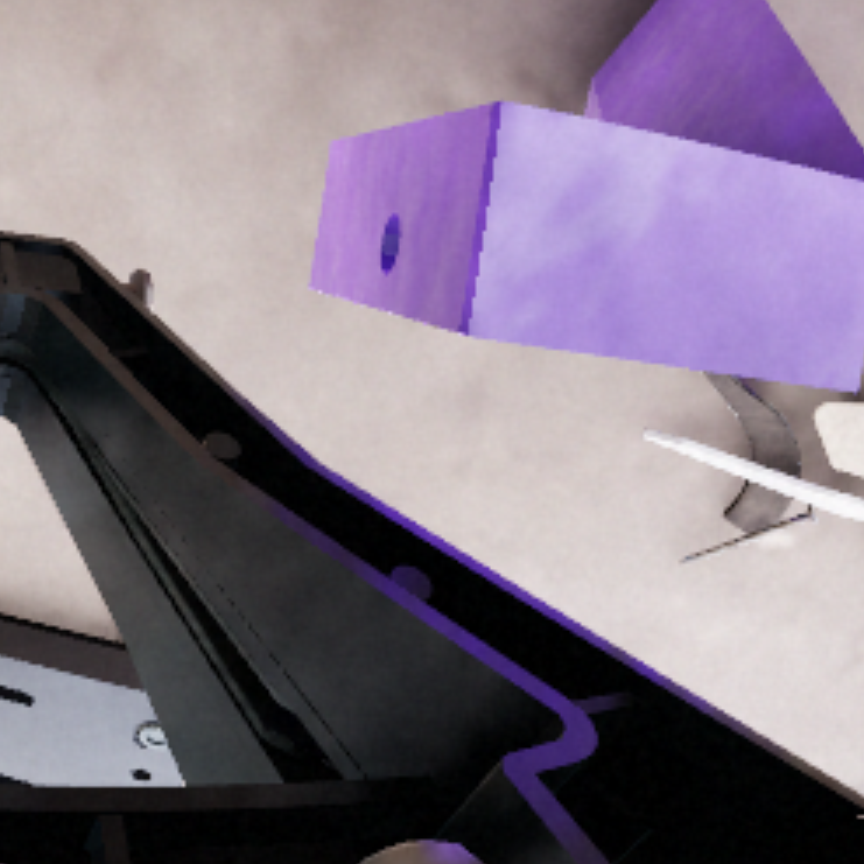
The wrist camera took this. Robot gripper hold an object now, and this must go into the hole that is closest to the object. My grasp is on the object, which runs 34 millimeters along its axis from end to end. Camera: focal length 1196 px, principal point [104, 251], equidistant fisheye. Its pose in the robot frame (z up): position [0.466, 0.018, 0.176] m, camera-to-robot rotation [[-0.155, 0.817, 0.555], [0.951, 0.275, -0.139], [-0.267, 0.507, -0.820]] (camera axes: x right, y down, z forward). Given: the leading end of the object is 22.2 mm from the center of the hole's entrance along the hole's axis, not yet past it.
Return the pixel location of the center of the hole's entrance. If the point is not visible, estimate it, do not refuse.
[390, 243]
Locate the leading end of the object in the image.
[143, 291]
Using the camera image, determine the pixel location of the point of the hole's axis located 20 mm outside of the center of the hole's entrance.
[180, 210]
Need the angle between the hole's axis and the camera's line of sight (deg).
74°
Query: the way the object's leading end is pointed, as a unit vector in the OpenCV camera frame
[0.92, 0.00, 0.39]
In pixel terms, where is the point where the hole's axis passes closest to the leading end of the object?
[156, 206]
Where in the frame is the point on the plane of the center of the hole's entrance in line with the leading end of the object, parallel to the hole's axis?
[377, 326]
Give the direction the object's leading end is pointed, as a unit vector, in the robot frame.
[0.08, 0.82, -0.57]
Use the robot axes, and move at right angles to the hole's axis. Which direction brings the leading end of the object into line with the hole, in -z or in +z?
-z
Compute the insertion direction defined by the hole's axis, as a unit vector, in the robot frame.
[0.00, 0.97, -0.23]
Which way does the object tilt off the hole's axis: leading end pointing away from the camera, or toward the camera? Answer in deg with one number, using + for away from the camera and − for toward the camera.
+21
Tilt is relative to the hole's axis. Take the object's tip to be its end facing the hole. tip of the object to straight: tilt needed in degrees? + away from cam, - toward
-21°
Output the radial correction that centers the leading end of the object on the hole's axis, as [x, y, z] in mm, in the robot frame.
[-6.5, -1.0, -4.2]
